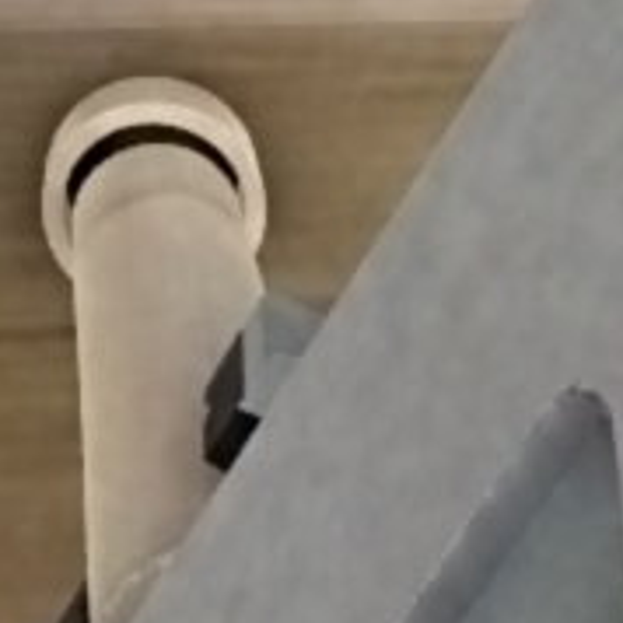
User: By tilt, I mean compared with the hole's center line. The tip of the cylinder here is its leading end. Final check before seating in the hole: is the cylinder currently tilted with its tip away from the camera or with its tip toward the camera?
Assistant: It is tilted with its tip 5° toward the camera.
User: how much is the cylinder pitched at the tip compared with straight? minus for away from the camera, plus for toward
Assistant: +5°
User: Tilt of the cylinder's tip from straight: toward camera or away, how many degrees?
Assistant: Toward, 5°
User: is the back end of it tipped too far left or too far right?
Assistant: right
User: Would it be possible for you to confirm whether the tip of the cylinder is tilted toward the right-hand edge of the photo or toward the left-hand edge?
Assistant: It is tilted toward the left-hand edge.
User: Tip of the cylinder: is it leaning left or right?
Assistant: Left.
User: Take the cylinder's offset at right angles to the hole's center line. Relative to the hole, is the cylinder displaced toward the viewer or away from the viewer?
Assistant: Toward the viewer
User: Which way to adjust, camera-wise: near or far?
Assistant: Far.
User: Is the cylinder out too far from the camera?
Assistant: No
